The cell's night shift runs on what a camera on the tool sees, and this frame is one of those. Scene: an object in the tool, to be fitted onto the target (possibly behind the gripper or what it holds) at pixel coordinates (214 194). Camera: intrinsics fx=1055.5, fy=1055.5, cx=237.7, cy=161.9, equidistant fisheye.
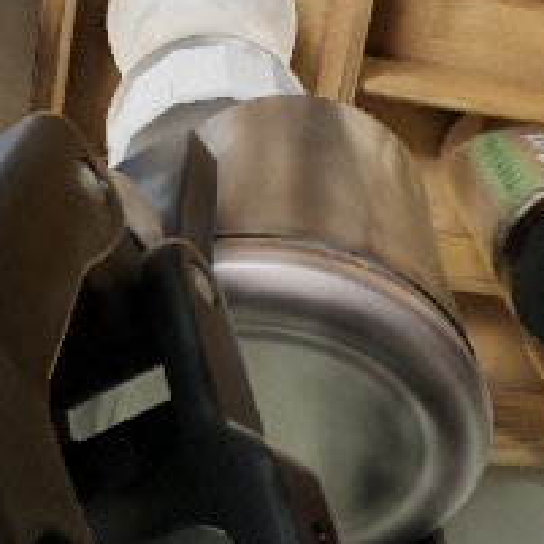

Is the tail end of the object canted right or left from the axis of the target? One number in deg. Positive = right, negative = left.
-11.9

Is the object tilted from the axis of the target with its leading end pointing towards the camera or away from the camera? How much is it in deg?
11.3° towards

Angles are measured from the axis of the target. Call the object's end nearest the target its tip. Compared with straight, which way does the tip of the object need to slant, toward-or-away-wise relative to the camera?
Away from the camera

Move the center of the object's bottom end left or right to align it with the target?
left

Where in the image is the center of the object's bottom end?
(297, 206)

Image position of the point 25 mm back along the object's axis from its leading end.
(285, 292)

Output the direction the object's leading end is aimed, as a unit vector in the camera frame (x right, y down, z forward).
[0.12, -0.53, 0.84]

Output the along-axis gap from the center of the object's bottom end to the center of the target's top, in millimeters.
11.6

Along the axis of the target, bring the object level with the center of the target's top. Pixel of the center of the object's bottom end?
(291, 184)
